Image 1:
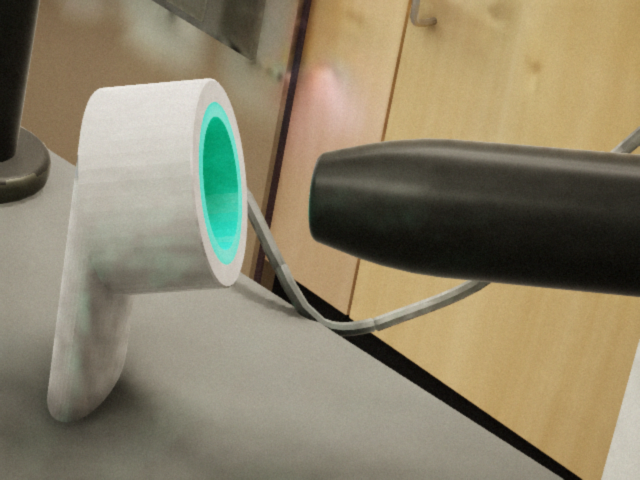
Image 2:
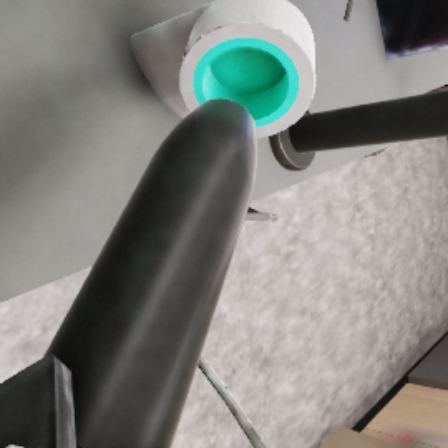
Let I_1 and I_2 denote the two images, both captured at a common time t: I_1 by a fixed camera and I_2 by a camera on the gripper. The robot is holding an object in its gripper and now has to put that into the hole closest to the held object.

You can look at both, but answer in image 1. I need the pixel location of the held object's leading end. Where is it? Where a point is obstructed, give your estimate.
(315, 196)
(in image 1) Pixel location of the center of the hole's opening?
(221, 183)
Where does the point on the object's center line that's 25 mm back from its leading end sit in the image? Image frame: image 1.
(403, 204)
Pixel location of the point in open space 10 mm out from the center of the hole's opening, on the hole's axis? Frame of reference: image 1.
(255, 180)
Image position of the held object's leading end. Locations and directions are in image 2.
(225, 121)
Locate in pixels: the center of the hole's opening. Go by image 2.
(244, 85)
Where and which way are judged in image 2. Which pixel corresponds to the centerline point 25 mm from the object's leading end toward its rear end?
(207, 161)
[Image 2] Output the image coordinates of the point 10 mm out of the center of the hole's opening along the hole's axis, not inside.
(242, 97)
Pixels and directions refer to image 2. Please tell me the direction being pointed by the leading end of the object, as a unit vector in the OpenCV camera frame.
[0.37, -0.66, 0.65]
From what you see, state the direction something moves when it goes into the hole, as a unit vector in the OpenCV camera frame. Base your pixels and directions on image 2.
[0.23, -0.63, 0.74]
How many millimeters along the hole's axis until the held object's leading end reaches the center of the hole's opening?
26.9 mm
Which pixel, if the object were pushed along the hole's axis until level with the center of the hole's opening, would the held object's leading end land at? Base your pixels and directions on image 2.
(231, 87)
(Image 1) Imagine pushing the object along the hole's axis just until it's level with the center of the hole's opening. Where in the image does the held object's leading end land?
(222, 203)
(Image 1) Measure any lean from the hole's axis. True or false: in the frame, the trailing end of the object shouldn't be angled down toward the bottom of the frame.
True
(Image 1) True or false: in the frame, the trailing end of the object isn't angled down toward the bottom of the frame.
False
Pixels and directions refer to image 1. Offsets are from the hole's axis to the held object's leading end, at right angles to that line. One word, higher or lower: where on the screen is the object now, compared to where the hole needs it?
lower
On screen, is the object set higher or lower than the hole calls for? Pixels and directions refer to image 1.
lower
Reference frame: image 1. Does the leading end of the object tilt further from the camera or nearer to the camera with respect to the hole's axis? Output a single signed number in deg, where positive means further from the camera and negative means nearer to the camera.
-3
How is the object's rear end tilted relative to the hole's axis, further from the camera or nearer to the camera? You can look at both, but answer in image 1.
further
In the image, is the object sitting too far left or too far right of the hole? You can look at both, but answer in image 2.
Left
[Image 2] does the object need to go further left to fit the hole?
no
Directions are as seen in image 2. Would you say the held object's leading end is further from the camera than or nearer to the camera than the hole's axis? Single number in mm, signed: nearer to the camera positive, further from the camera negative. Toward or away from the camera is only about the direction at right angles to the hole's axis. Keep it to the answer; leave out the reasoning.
-1.6
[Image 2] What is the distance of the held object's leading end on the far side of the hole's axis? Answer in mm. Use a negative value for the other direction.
1.6
